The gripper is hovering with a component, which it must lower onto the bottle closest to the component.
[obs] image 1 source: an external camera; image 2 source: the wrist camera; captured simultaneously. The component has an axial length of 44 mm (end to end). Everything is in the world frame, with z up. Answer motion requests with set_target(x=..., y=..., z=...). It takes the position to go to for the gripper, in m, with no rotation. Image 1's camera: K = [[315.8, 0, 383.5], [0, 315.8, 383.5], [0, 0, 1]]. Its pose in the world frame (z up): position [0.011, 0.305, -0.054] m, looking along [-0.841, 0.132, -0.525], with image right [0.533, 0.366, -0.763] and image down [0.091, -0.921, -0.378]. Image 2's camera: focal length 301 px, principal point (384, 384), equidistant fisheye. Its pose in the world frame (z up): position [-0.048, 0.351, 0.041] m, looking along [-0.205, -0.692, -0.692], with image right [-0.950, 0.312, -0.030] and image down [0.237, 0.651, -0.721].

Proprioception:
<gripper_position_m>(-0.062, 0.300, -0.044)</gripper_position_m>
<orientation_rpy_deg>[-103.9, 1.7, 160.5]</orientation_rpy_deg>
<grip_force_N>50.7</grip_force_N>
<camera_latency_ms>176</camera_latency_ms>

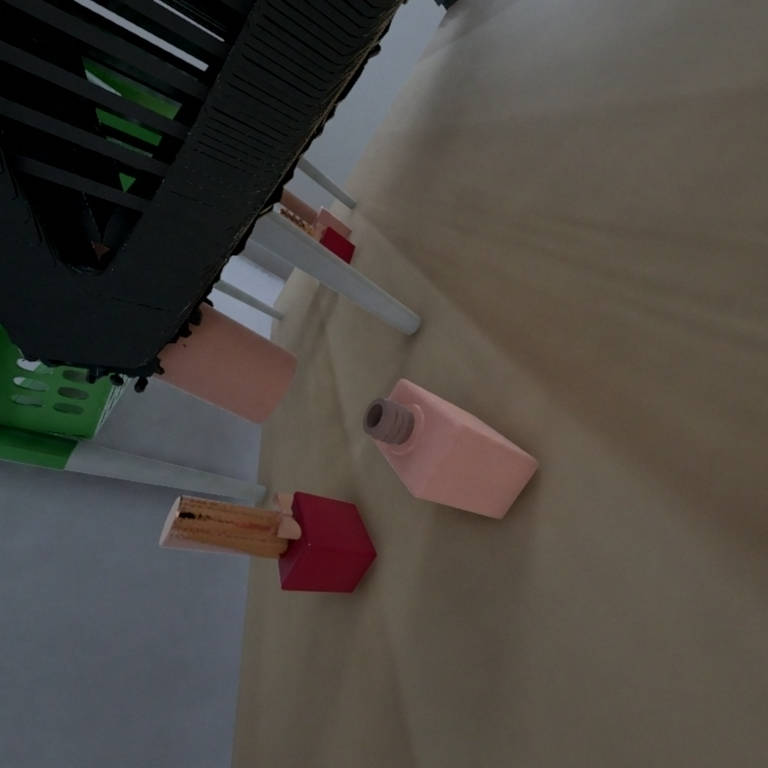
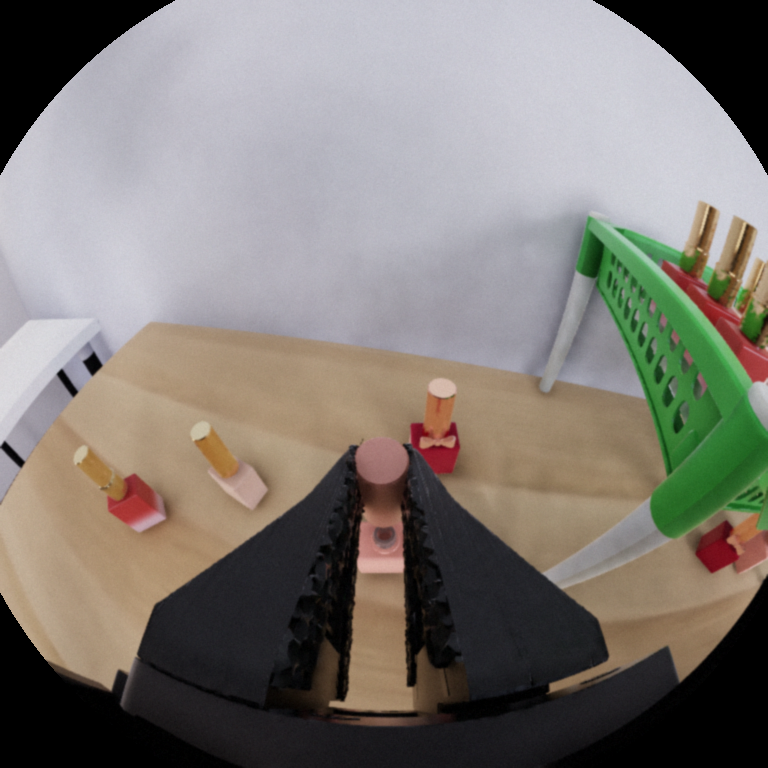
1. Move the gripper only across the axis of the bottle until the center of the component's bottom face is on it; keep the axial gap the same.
set_target(x=-0.061, y=0.303, z=-0.044)
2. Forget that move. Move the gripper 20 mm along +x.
set_target(x=-0.042, y=0.300, z=-0.044)
